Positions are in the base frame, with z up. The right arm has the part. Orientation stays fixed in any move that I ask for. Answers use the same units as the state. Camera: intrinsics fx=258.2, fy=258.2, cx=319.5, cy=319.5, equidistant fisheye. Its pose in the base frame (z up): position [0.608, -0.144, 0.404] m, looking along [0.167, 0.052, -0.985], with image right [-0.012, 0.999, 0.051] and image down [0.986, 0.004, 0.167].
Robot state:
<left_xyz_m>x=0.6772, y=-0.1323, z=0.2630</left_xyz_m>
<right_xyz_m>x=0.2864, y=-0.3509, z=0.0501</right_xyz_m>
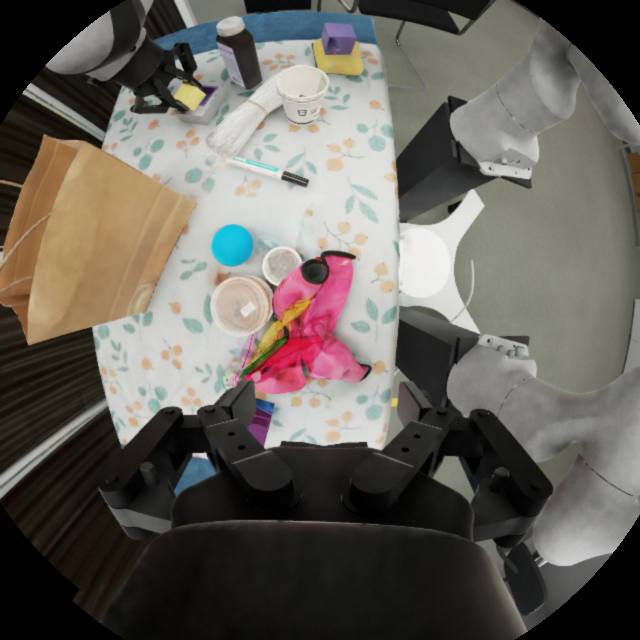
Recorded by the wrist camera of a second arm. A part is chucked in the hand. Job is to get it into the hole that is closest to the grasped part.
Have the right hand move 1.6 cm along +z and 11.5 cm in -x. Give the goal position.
x=0.1714, y=-0.3509, z=0.0661
